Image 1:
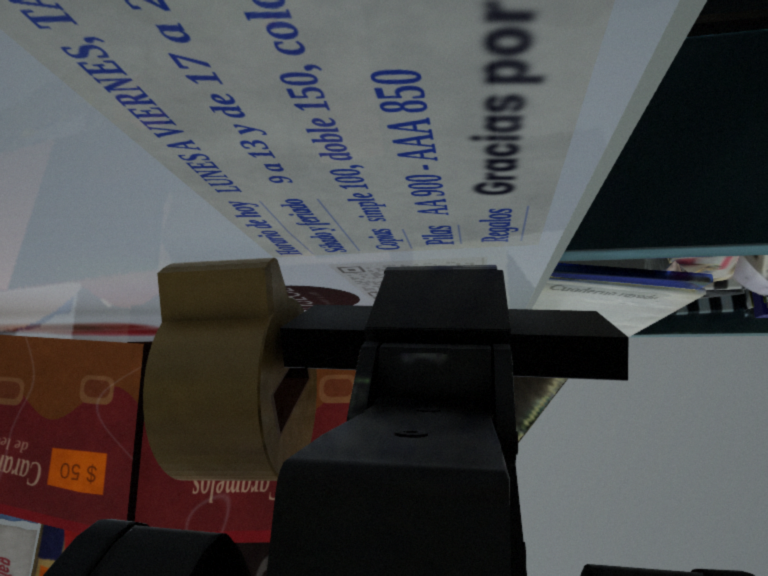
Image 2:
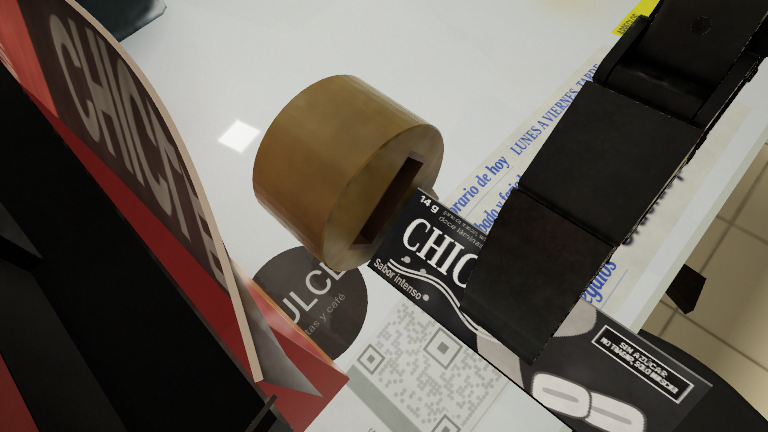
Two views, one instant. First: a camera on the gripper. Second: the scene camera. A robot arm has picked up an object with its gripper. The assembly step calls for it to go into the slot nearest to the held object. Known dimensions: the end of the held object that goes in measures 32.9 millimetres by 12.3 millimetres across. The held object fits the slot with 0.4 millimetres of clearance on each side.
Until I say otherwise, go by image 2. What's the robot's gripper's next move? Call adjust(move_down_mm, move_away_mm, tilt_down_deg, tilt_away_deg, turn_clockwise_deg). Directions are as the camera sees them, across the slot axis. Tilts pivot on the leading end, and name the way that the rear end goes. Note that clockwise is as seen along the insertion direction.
adjust(-4.9, -16.1, 2, 3, -9)
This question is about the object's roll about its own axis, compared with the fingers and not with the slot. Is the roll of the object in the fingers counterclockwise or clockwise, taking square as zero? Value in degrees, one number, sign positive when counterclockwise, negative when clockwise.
-11
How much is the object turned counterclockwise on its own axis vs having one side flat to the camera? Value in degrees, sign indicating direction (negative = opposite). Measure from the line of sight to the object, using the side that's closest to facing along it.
+5
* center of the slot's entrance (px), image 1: (293, 385)
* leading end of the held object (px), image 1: (299, 333)
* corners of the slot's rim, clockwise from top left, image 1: (303, 344), (308, 378), (280, 433), (273, 394)
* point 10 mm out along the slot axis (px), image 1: (323, 384)
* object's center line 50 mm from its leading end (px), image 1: (452, 337)
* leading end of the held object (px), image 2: (396, 228)
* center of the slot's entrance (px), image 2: (388, 203)
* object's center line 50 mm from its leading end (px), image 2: (514, 315)
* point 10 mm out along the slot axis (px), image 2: (410, 220)
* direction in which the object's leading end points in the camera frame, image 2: [-0.72, -0.53, 0.44]
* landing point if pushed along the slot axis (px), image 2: (393, 225)
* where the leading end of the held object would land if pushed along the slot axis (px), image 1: (293, 333)
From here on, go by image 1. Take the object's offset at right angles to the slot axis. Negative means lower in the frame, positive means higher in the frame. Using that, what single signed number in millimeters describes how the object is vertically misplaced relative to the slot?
+16.8 mm
